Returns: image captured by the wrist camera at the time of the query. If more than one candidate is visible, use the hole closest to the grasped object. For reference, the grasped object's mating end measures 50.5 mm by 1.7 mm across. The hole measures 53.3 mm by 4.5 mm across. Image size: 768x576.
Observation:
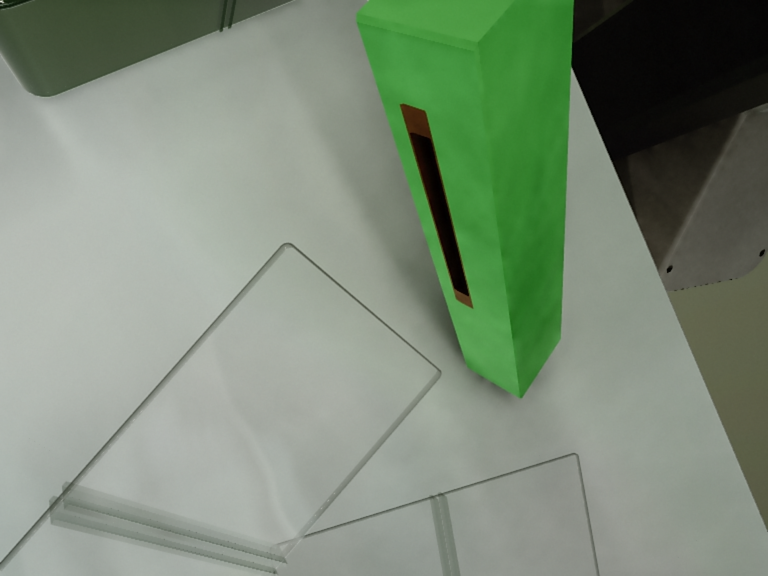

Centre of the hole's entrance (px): (444, 229)
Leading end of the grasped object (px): (377, 316)
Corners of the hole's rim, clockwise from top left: (409, 132), (430, 139), (469, 296), (454, 288)
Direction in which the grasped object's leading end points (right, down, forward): [0.66, -0.75, 0.03]
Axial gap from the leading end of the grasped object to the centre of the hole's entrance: 24.8 mm
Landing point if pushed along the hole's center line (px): (452, 221)
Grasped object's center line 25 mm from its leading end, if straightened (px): (292, 425)

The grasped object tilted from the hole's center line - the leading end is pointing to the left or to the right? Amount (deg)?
3 deg right

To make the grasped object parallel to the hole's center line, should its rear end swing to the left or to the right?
Right

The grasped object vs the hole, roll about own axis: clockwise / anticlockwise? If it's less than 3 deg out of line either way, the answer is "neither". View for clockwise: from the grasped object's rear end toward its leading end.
Anticlockwise

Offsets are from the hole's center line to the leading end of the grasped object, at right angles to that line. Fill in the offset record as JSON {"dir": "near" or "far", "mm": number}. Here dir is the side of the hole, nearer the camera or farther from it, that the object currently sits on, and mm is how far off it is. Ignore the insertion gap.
{"dir": "near", "mm": 4.8}

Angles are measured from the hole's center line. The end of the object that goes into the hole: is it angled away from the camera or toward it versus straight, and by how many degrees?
Toward the camera, 14°

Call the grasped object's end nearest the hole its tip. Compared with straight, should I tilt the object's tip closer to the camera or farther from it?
Farther from the camera.
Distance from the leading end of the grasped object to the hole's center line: 4.8 mm
